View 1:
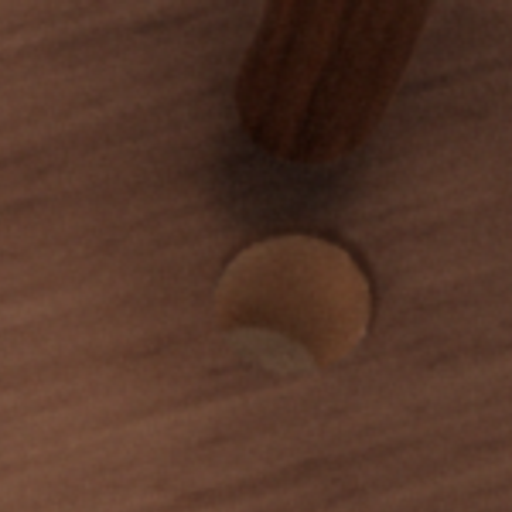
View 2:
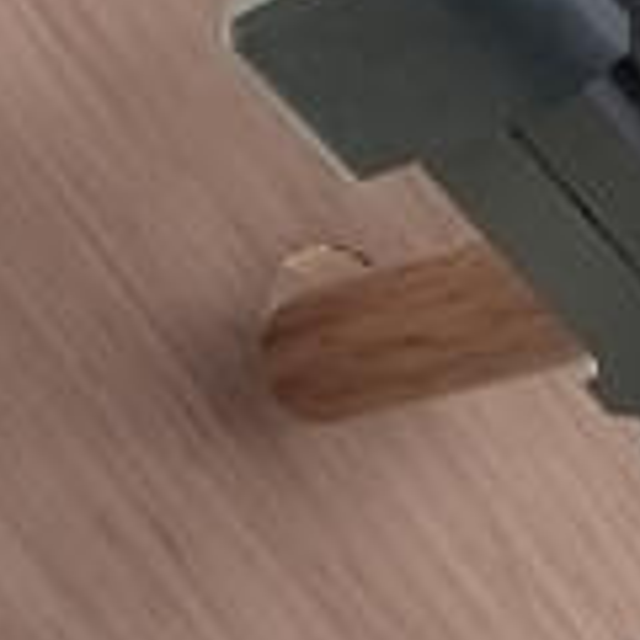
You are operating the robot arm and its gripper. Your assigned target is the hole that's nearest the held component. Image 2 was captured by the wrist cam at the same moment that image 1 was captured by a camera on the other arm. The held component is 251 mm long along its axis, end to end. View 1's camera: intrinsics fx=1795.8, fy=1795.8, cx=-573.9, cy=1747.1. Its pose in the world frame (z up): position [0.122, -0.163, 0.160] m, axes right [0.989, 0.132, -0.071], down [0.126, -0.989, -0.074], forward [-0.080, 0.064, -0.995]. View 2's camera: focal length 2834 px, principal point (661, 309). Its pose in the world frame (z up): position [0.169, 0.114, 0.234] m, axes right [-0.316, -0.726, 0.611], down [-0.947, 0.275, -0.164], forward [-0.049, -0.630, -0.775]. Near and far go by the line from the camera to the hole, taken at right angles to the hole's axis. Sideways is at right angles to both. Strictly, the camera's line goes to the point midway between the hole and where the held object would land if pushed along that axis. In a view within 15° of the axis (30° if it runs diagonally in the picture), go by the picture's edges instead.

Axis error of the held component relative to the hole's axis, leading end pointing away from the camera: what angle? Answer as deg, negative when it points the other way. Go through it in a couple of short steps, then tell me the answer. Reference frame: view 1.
If it were straight, the held component would be seen about 48° from end-on
It's seen about 49° from end-on
Its tail end leans 49 - 48 = 1° away from the camera, so its leading end points toward the camera
Final answer: -1
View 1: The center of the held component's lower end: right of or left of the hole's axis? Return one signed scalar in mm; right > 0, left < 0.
-5.4
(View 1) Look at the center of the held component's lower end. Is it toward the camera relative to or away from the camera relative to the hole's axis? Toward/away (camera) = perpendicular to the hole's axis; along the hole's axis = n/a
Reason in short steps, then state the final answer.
View 1: leading end at (309, 100), hole at (296, 295)
View 2: leading end at (317, 359), hole at (332, 313)
Let g be the gap along the axis, d the offset away from view 1's camera, and s the offset to the right in view 1
s ≈ -5.4 mm
In view 1 it looks 10.8 mm out along the axis: 0.71 g + 0.71 d + 0.01 s = 10.8
In view 2 it looks -2.4 mm out along the axis: 0.54 g - 0.81 d + 0.22 s = -2.4
Solving: g = 8.3 mm, d = 7.0 mm
Final answer: Away
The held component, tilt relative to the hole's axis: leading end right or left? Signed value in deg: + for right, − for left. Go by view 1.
+1
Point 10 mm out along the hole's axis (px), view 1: (349, 181)
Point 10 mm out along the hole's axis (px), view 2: (391, 295)
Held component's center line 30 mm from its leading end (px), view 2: (508, 306)
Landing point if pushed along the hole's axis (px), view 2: (269, 373)
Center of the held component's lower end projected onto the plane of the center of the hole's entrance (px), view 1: (267, 199)
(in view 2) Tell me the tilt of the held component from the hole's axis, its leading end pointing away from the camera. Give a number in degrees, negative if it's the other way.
+1
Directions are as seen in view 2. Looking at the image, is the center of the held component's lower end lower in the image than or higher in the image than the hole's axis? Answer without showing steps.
Lower
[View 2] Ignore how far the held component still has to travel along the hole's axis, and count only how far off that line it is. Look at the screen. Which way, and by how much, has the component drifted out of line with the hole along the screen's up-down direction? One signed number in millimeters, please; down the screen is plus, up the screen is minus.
+3.5 mm
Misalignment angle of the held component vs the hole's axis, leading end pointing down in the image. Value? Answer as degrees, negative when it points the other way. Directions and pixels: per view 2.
0
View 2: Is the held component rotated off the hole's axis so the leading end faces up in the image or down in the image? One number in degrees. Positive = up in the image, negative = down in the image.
0
